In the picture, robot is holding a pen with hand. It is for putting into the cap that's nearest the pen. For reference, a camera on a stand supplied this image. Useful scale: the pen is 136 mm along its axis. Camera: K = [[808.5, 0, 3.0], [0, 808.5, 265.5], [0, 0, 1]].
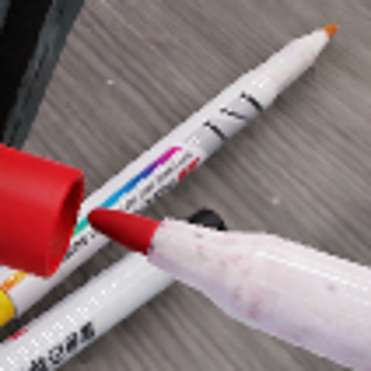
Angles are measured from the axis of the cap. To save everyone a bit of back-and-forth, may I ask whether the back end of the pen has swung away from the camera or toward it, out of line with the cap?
Toward
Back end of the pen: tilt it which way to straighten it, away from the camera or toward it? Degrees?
Away from the camera, 7.9°
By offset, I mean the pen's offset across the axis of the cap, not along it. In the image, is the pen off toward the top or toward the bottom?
Top
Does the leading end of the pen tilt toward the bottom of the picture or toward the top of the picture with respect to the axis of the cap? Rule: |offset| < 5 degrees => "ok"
ok
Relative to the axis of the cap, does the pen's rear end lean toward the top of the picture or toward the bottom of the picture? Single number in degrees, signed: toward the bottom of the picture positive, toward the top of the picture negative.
3.5
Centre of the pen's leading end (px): (88, 214)
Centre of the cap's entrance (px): (66, 226)
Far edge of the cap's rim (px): (74, 228)
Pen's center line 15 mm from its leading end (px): (239, 272)
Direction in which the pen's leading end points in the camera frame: [-0.86, -0.36, 0.37]
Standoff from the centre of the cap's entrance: 1.4 mm
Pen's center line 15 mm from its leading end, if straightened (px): (244, 263)
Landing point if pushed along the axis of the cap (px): (75, 210)
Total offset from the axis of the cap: 2.6 mm
